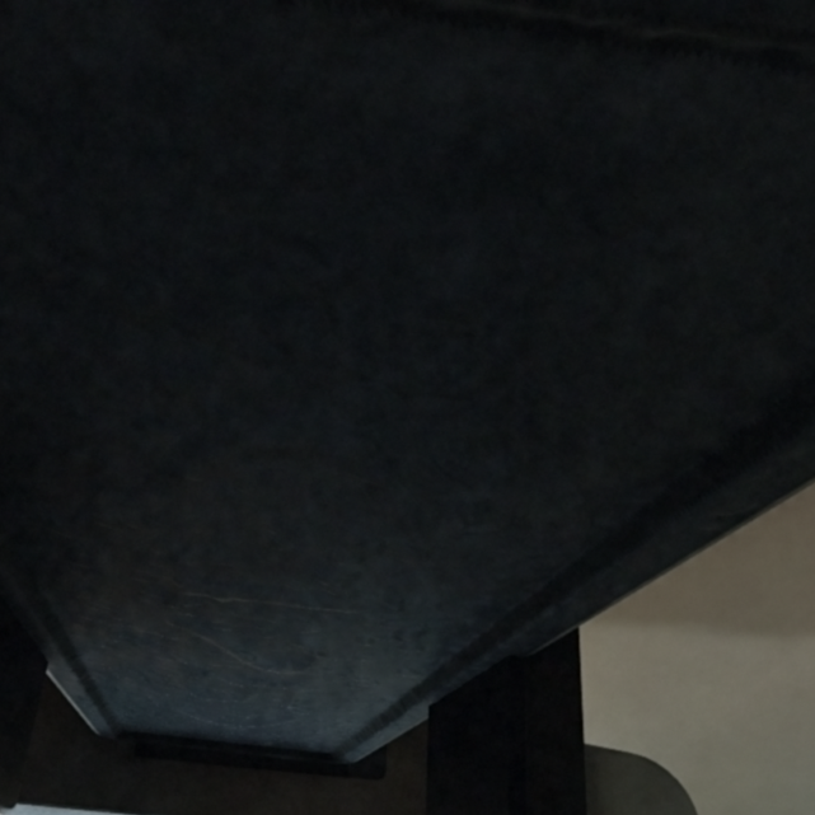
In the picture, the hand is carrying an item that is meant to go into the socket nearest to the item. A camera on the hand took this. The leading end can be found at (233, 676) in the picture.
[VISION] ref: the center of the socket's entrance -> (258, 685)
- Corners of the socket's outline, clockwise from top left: (140, 595), (387, 622), (386, 781), (116, 754)
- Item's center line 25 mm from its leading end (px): (240, 639)
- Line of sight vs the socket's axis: 18 degrees
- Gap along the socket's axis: 1.4 mm
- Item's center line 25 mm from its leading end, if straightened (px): (242, 631)
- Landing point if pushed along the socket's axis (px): (232, 679)
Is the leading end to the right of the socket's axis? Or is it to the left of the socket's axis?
Left
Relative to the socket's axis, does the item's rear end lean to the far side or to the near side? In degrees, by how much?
4 degrees to the near side
